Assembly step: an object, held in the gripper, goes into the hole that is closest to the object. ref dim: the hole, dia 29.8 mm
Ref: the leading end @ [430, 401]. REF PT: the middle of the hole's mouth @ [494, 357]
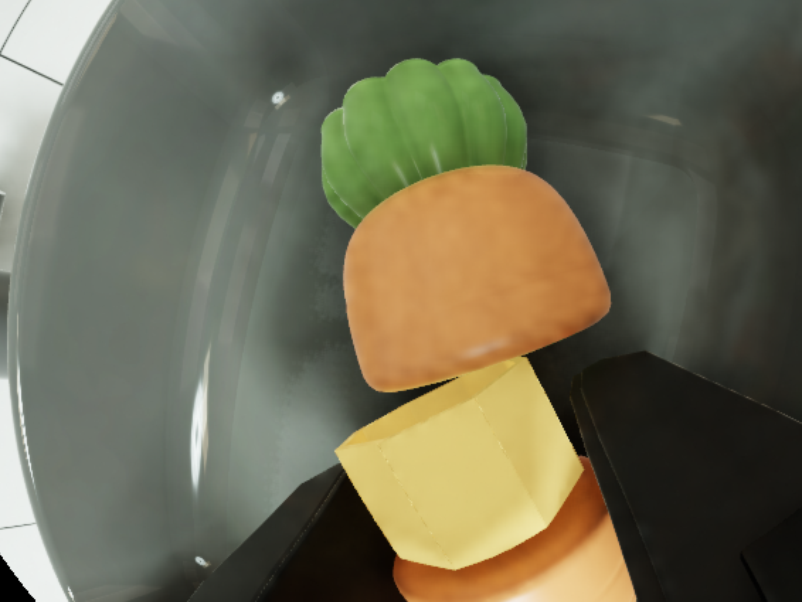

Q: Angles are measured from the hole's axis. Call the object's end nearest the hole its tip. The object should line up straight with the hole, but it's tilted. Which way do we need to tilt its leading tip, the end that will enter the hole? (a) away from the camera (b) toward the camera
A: a
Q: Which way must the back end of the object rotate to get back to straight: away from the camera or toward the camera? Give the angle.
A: Toward the camera, 2.0°
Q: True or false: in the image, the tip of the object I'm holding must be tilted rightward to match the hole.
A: True
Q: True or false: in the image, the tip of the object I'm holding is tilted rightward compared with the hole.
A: False
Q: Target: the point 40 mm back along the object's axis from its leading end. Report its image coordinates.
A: [542, 588]
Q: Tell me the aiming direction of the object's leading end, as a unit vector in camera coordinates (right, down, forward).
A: [-0.46, -0.86, 0.22]
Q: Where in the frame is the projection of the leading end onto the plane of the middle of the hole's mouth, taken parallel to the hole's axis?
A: [423, 379]
